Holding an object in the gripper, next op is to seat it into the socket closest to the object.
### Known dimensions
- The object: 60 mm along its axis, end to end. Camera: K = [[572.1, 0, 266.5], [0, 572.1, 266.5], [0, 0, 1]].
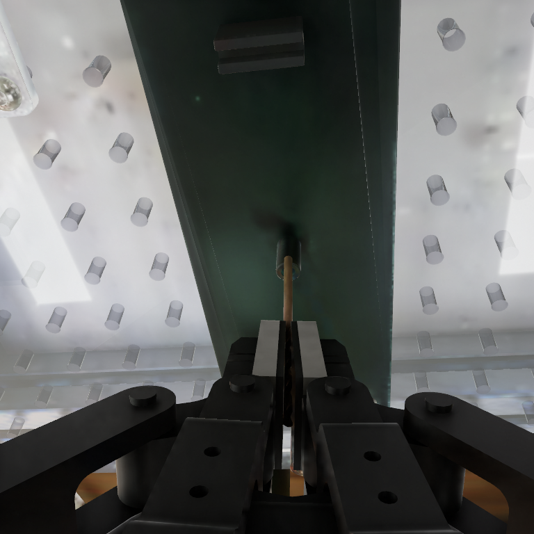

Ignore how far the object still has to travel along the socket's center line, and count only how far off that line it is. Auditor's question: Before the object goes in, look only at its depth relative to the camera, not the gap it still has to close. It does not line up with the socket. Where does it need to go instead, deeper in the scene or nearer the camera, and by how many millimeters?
Deeper in the scene, 8 mm

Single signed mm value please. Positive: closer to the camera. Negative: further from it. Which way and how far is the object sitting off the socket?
8

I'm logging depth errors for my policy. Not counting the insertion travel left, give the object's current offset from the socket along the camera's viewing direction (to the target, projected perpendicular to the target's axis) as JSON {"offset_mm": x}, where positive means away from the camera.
{"offset_mm": -8}
